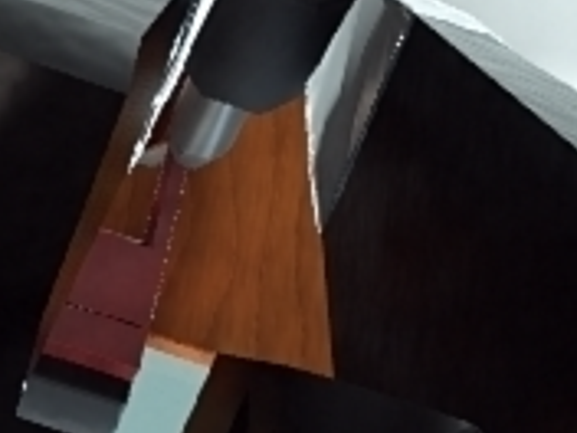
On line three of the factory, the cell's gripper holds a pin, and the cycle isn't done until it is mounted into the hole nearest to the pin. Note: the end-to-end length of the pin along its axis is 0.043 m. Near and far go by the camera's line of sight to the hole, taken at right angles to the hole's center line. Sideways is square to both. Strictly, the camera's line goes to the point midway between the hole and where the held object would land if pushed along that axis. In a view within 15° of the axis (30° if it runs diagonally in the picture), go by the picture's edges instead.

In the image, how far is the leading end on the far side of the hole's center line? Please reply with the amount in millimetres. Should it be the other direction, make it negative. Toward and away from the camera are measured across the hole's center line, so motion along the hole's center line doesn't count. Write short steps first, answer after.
Leading end at (190, 150), hole at (132, 145)
Gap along the axis ≈ 9.1 mm
Pushed straight in, it lands at (173, 184)
Its miss has a component of 17.3 px nearer to the camera
Scale that way ≈ 6.82 px/mm
Offset = 17.3 / 6.82 = 2.5 mm
=> -2.5
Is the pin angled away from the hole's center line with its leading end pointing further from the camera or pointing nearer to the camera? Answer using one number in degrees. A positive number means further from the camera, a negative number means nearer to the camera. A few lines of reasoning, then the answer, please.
If it were straight, the pin would be seen about 32° from end-on
It's seen about 35° from end-on
Its tail end leans 35 - 32 = 3° further from the camera, so its leading end points nearer to the camera
=> -3
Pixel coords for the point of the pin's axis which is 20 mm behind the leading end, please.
(236, 58)
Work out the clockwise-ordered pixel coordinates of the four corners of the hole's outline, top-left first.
(119, 58), (188, 80), (148, 242), (71, 217)
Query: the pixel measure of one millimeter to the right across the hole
7.5
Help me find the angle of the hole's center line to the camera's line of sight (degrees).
31
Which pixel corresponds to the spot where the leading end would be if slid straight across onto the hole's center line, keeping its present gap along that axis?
(147, 110)
